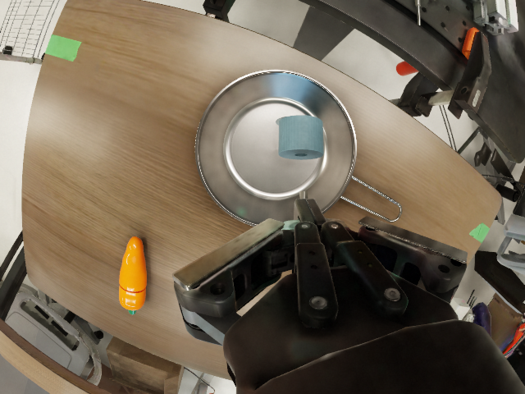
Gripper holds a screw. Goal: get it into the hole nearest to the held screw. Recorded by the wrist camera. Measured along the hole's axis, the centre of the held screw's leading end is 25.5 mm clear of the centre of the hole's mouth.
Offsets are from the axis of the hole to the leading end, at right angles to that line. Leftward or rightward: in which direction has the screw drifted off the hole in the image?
Rightward
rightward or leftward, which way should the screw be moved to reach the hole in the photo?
leftward
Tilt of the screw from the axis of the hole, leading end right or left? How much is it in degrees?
Unclear from this view: probably between 14° left and 17° right. I'd look again from closer, or from another side.
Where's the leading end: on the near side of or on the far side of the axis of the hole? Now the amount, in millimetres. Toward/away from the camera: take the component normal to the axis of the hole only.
Unclear from this view: probably between 10 mm to the near side and 3 mm to the far side. I'd look again from closer, or from another side.
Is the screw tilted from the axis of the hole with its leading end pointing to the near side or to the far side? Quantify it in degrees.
Hard to tell from this view: probably between 10° to the near side and 21° to the far side. I'd look again from closer, or from another side.
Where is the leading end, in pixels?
(303, 191)
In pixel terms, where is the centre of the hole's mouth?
(301, 155)
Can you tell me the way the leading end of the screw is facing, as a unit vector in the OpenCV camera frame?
[-0.03, -0.99, 0.10]
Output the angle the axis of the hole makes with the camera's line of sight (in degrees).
77°
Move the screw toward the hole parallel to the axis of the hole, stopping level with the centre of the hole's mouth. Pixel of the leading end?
(303, 155)
